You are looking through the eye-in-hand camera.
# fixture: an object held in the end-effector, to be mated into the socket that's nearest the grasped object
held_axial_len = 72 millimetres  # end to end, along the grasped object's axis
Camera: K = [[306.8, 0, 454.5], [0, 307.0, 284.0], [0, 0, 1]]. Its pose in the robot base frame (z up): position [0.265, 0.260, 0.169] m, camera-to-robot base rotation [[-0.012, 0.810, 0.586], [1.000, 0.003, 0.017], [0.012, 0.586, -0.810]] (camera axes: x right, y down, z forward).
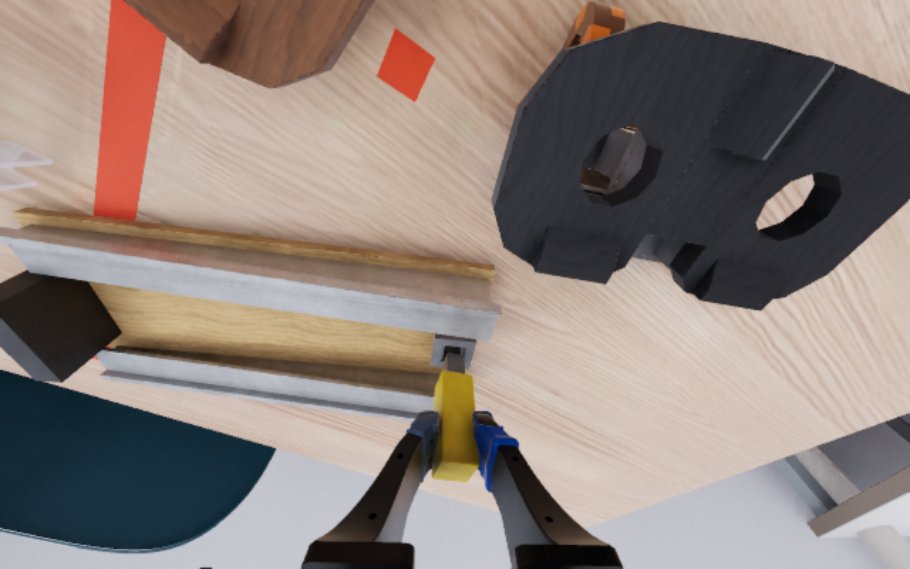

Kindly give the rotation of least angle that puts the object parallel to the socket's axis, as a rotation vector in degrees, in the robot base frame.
[0, 0, 0]

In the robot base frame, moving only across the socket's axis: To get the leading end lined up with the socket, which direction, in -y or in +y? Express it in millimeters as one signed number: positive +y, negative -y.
-0.1

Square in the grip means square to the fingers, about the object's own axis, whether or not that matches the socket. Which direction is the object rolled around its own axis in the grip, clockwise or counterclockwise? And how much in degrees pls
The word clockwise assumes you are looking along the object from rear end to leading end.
Can't tell exactly from this view: somewhere between 18 deg clockwise and 10 deg counterclockwise. I'd look again from closer, or from another side.

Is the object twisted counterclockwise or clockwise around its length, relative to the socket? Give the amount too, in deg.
Hard to tell from this view: somewhere between 18 deg clockwise and 10 deg counterclockwise. A closer look or another angle would help.

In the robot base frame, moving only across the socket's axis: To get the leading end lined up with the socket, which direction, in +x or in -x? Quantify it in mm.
0.2 mm -x

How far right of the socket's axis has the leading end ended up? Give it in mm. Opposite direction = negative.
0.1

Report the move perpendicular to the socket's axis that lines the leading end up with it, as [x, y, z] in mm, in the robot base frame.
[-0.2, -0.1, 0.0]

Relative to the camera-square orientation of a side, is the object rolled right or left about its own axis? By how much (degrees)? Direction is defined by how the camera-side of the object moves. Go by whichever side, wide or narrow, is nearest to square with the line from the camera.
Can't tell exactly from this view: probably between 9 deg right and 37 deg right. I'd look again from closer, or from another side.

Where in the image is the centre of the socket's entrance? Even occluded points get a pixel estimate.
(452, 354)

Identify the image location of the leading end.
(453, 358)

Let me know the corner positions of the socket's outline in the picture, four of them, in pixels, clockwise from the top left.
(443, 346), (465, 348), (461, 362), (440, 360)

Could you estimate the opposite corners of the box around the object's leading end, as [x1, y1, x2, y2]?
[443, 351, 463, 364]

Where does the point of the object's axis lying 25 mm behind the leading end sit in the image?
(453, 390)

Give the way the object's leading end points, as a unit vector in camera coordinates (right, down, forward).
[-0.02, -0.59, 0.81]

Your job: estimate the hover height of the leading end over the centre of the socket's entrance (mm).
2.8

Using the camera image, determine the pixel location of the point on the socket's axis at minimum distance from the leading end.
(452, 357)

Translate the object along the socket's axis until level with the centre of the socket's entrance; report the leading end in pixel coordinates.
(453, 354)

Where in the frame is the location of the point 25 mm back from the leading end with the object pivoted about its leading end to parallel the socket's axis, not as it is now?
(453, 389)
